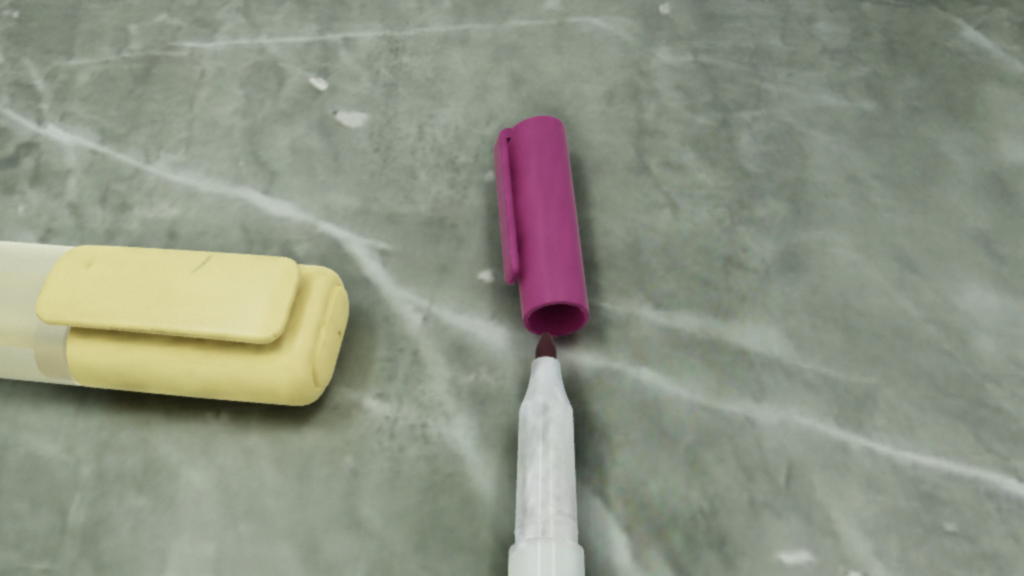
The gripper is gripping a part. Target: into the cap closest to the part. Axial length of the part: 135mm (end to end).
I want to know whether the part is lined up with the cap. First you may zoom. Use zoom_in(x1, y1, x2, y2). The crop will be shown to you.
zoom_in(500, 200, 760, 460)
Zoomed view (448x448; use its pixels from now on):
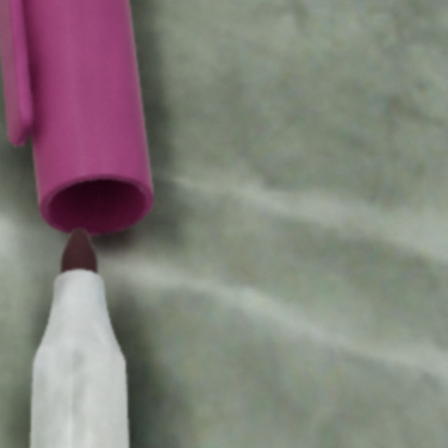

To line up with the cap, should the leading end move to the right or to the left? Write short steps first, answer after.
Leading end at (79, 230), cap at (96, 206)
Gap along the axis ≈ 4.5 mm
Pushed straight in, it lands at (74, 188)
Its miss has a component of 20.0 px to the left
Scale that way ≈ 10.75 px/mm
Offset = 20.0 / 10.75 = 1.9 mm
So: right

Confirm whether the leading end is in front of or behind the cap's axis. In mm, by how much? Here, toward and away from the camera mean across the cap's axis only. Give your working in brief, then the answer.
Leading end at (79, 230), cap at (96, 206)
Gap along the axis ≈ 4.5 mm
Pushed straight in, it lands at (74, 188)
Its miss has a component of 20.2 px toward the viewer
Scale that way ≈ 5.76 px/mm
Offset = 20.2 / 5.76 = 3.5 mm
So: 3.5 mm in front

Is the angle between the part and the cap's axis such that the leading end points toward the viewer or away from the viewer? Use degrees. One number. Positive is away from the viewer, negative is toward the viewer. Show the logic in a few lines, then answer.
If it were straight, the part would be seen about 59° from end-on
It's seen about 55° from end-on
Its tail end leans 59 - 55 = 4° toward the viewer, so its leading end points away from the viewer
So: 4
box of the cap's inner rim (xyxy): [47, 179, 145, 232]
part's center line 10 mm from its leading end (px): (79, 325)
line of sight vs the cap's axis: 58°
